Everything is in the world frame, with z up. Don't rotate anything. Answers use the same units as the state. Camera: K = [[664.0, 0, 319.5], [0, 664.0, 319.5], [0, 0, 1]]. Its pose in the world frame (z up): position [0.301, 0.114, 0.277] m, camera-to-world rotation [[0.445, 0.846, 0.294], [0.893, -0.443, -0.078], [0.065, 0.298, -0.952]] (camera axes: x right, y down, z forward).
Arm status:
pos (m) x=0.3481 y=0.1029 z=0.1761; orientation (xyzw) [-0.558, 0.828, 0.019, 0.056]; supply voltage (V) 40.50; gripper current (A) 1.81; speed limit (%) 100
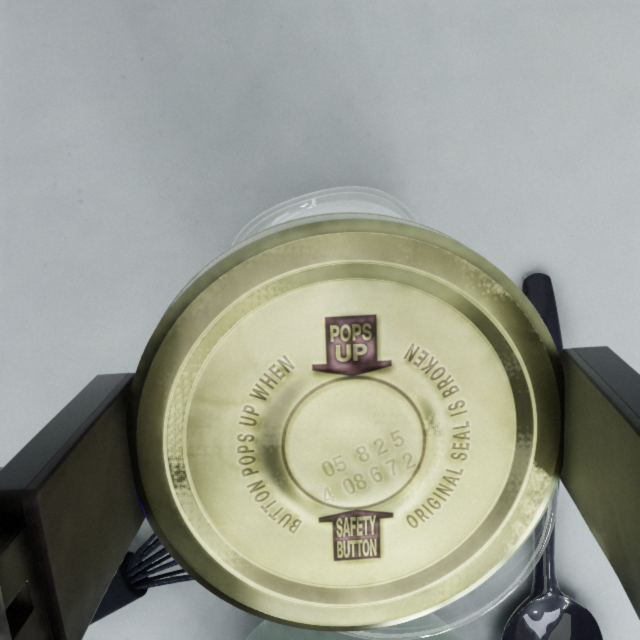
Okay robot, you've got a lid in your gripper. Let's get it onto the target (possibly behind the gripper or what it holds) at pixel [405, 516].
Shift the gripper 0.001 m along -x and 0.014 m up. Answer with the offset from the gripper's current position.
x=-0.0010 y=0.0000 z=0.0140
